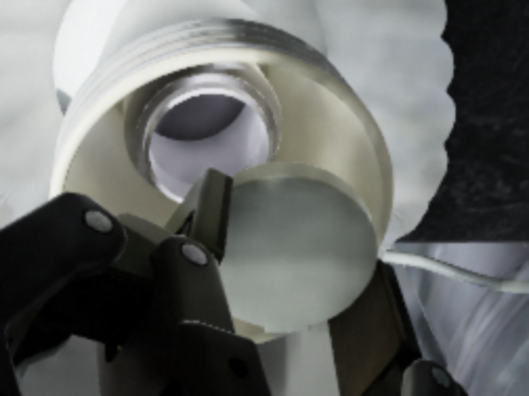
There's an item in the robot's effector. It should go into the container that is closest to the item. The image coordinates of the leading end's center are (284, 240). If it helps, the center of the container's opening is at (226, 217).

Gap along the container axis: 7 mm
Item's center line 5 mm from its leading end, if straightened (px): (288, 252)
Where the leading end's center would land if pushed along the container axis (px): (278, 226)
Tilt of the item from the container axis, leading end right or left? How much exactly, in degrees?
Right, 12°
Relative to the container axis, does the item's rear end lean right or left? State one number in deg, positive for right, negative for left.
-12
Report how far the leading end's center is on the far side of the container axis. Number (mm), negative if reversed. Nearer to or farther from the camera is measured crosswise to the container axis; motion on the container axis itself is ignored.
7
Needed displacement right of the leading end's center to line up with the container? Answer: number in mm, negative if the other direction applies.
-11
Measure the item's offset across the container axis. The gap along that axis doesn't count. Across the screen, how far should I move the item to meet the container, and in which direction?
11 mm to the left
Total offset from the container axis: 13 mm
